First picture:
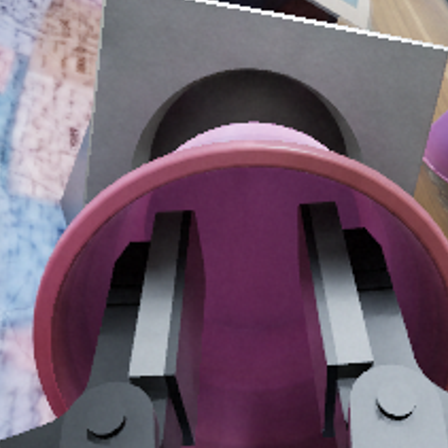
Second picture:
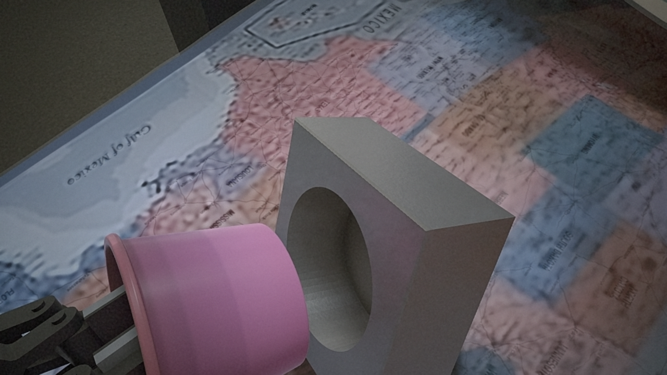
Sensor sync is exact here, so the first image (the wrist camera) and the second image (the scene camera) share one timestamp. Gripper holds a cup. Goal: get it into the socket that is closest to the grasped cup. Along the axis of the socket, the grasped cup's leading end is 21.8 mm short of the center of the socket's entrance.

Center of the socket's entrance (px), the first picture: (248, 191)
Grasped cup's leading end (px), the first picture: (253, 235)
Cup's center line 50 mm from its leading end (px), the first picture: (255, 349)
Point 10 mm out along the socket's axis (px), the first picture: (248, 198)
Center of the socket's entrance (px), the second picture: (323, 268)
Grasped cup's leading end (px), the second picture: (274, 293)
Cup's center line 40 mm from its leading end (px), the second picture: (168, 327)
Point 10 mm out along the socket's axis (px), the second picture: (301, 272)
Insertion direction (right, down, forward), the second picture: [0.85, -0.07, 0.53]
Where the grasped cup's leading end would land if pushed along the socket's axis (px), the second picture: (323, 284)
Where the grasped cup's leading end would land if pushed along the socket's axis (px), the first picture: (253, 214)

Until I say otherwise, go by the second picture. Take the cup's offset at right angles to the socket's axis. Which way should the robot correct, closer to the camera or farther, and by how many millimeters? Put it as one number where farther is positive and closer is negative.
-2.5 mm

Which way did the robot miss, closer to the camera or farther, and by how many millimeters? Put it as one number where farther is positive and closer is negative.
+2.5 mm

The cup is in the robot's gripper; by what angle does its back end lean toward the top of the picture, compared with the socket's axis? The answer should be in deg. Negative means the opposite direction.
-6

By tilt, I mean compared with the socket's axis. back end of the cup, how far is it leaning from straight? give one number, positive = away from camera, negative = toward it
+4°

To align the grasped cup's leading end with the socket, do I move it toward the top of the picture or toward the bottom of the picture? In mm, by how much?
Up, 6.2 mm

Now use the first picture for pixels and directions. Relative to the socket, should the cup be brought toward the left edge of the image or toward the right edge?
It should be brought toward the left edge.

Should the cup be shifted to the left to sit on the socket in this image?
Yes
